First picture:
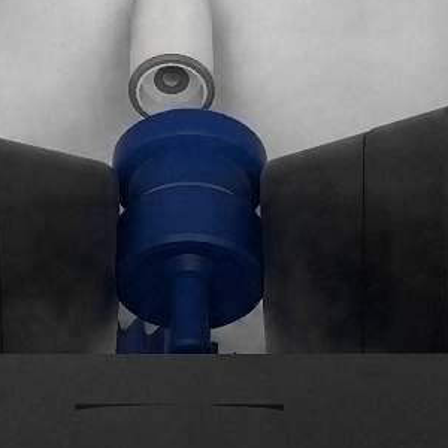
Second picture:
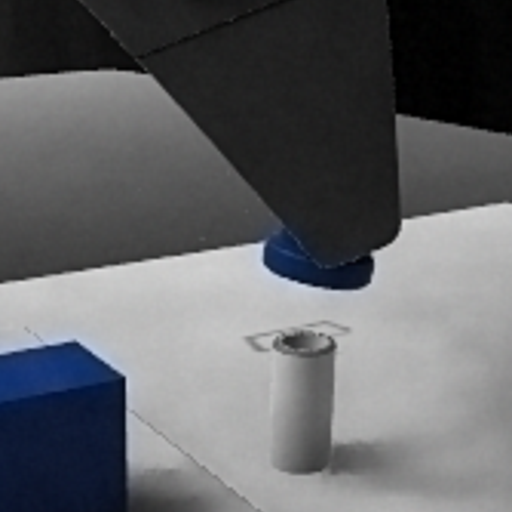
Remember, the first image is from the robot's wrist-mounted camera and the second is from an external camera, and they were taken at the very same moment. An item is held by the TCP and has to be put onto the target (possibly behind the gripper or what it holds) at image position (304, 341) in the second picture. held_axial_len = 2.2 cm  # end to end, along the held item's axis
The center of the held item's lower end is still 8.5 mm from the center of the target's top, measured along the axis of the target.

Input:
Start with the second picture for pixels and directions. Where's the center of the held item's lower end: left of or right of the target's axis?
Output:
right

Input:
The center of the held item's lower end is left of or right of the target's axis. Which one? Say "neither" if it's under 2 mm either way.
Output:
neither

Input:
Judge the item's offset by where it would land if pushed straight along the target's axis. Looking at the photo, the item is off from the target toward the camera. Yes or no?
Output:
No

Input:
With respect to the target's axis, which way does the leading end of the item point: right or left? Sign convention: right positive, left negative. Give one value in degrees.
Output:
-10

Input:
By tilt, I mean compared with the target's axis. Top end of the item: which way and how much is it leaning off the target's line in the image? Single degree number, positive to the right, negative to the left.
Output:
10°

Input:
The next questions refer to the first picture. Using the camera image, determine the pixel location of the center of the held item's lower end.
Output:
[189, 159]

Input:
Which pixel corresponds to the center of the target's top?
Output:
[171, 92]

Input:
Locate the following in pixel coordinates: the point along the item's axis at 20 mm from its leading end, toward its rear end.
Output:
[189, 332]

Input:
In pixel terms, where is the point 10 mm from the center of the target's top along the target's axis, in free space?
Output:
[171, 154]

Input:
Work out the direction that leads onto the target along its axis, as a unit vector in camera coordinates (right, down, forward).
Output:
[0.04, -0.53, 0.85]

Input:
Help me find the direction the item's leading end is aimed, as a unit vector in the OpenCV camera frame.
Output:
[0.04, -0.67, 0.74]

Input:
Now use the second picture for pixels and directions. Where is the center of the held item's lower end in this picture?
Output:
[315, 273]

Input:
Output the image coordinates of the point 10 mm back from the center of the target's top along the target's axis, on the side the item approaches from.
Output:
[306, 265]

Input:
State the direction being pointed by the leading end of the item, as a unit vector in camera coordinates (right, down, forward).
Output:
[-0.12, 0.95, 0.28]

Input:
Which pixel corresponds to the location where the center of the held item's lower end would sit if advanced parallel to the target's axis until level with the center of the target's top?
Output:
[314, 336]

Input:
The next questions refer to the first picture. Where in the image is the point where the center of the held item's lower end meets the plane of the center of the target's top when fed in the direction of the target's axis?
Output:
[188, 106]
